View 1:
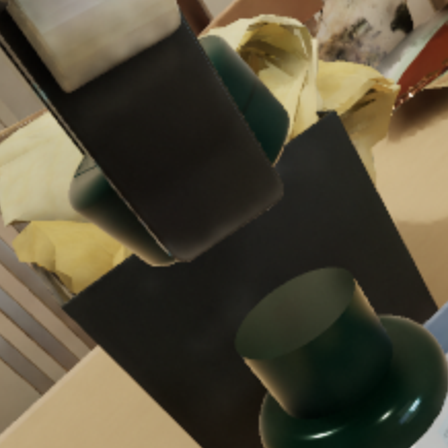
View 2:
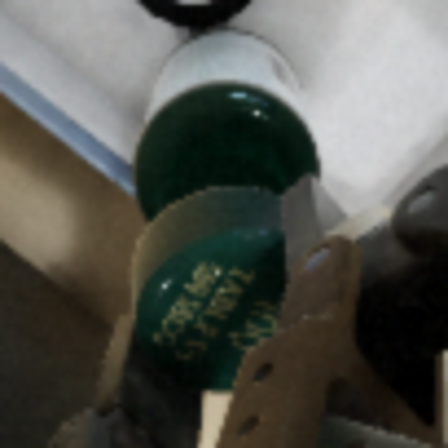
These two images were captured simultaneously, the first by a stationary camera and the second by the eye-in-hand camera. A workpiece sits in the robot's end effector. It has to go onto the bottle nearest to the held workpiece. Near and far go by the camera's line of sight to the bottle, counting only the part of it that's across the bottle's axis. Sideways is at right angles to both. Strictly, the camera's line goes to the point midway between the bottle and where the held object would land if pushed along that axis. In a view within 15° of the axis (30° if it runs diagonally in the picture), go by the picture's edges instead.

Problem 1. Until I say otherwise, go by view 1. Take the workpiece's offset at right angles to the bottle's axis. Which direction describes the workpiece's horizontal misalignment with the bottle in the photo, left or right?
Right
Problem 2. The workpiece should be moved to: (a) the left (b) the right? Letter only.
a
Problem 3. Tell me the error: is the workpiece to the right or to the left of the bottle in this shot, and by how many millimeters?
To the right, 1.5 millimeters
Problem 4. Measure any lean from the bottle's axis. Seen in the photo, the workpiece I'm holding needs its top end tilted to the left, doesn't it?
No
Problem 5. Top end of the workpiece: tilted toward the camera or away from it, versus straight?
Toward
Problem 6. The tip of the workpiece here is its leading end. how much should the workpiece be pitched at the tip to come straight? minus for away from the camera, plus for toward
+2°
